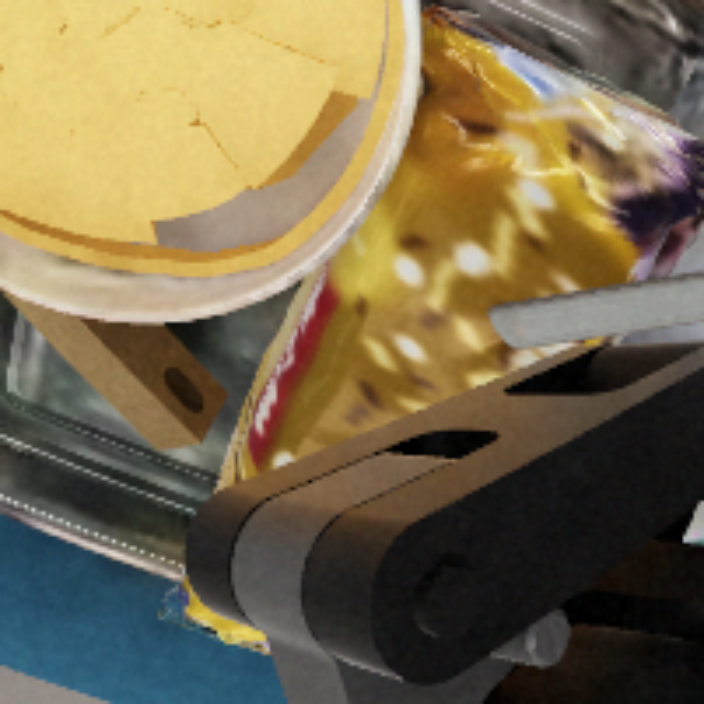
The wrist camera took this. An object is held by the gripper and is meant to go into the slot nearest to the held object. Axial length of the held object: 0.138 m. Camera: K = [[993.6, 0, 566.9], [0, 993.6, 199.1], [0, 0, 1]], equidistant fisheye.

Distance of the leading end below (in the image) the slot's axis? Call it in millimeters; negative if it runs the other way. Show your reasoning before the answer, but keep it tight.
Leading end at (498, 328), slot at (184, 389)
Gap along the axis ≈ 97.4 mm
Pushed straight in, it lands at (187, 398)
Its miss has a component of 9.1 px down in the image
Scale that way ≈ 3.96 px/mm
Offset = 9.1 / 3.96 = 2.3 mm
Answer: 2.3
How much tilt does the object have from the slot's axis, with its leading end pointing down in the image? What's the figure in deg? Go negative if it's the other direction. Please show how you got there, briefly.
Leading end at (498, 328)
30 mm back along its center line: (629, 311)
If it were straight, that would be at (636, 295)
The difference has a component of 14.0 px down in the image
At about 5.65 px/mm, that's 14.0 / 5.65 = 2.5 mm
Its tail end leans asin(2.5 / 30) = 5° that way, so its leading end points up in the image
Answer: -5
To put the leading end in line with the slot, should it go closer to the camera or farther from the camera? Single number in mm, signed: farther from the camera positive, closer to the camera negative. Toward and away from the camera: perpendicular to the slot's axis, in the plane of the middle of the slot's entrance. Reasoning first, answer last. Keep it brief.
Leading end at (498, 328), slot at (184, 389)
Gap along the axis ≈ 97.4 mm
Pushed straight in, it lands at (187, 398)
Its miss has a component of 1.5 px farther from the camera
Scale that way ≈ 3.02 px/mm
Offset = 1.5 / 3.02 = 0.5 mm
Answer: -0.5
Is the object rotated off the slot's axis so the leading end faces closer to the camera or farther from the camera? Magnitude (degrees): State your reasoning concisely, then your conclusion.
Leading end at (498, 328)
30 mm back along its center line: (629, 311)
If it were straight, that would be at (636, 295)
The difference has a component of 8.6 px closer to the camera
At about 2.43 px/mm, that's 8.6 / 2.43 = 3.5 mm
Its tail end leans asin(3.5 / 30) = 7° that way, so its leading end points farther from the camera
Answer: 7° farther
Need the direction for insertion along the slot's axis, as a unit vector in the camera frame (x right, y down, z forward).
[-0.85, 0.26, 0.46]
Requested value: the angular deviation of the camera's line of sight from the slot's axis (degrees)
38
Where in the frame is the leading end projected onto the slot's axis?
(494, 317)
